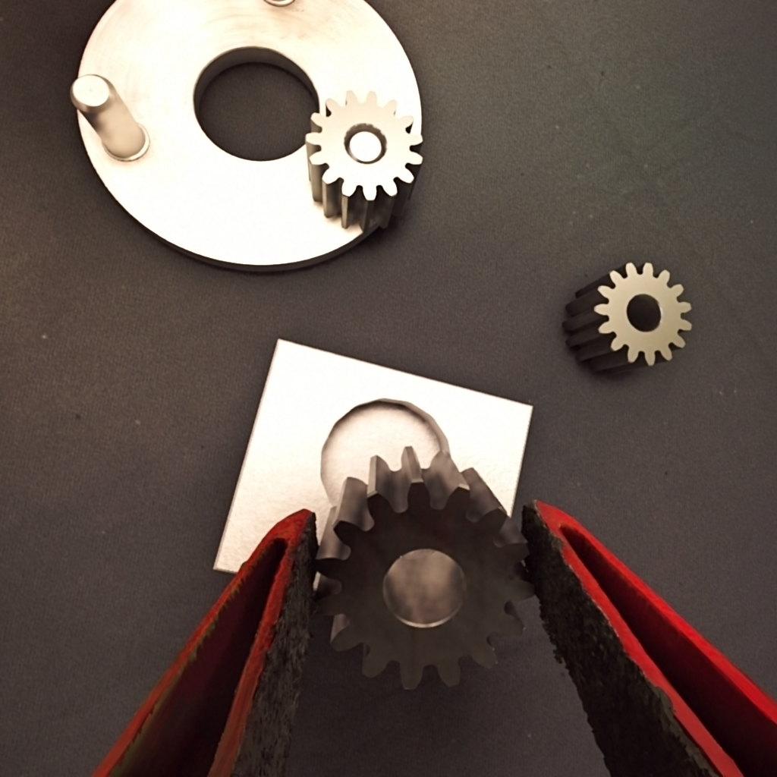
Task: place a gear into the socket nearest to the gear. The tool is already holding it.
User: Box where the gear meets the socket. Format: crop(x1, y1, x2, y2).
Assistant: crop(200, 310, 550, 660)
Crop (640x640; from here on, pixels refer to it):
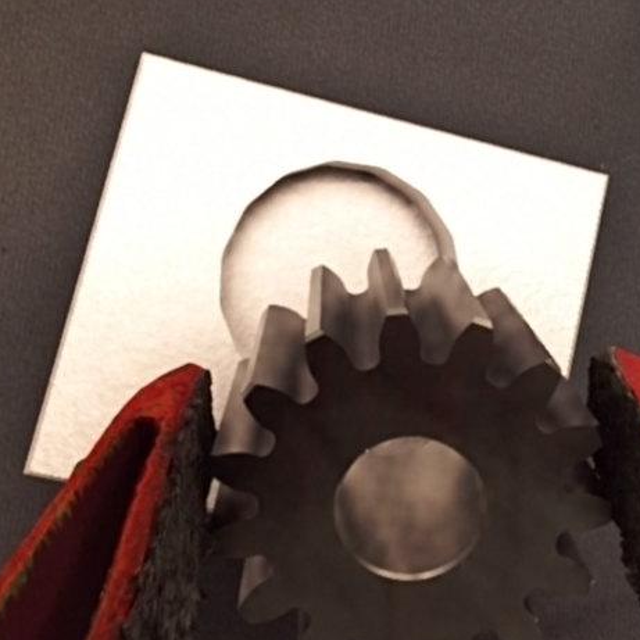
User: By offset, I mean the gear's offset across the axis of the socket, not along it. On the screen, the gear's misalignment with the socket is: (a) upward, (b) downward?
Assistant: (b) downward
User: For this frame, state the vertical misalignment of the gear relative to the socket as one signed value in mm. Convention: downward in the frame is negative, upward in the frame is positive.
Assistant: -13.0 mm
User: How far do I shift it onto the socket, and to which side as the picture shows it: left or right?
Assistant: 1.6 mm to the left
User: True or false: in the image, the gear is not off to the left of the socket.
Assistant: True
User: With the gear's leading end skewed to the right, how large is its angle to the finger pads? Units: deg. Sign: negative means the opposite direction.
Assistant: 0
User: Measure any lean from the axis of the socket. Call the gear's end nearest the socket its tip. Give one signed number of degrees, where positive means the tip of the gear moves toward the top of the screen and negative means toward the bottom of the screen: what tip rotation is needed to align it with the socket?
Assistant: -13
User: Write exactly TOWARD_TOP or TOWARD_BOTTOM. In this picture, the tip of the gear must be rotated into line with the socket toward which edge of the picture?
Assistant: TOWARD_BOTTOM
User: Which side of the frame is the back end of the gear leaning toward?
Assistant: Left
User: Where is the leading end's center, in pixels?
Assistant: (391, 400)
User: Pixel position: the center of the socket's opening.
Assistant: (342, 282)
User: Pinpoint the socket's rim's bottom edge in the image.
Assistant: (342, 408)
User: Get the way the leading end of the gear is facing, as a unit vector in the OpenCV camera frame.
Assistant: [-0.02, -0.12, 0.99]
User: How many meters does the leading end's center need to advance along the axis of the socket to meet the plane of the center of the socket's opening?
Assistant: Hard to tell from nearly end-on: probably 0.0340 to 0.0500 m. A look from the side would help.
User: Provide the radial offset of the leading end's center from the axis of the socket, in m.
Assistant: 0.0131
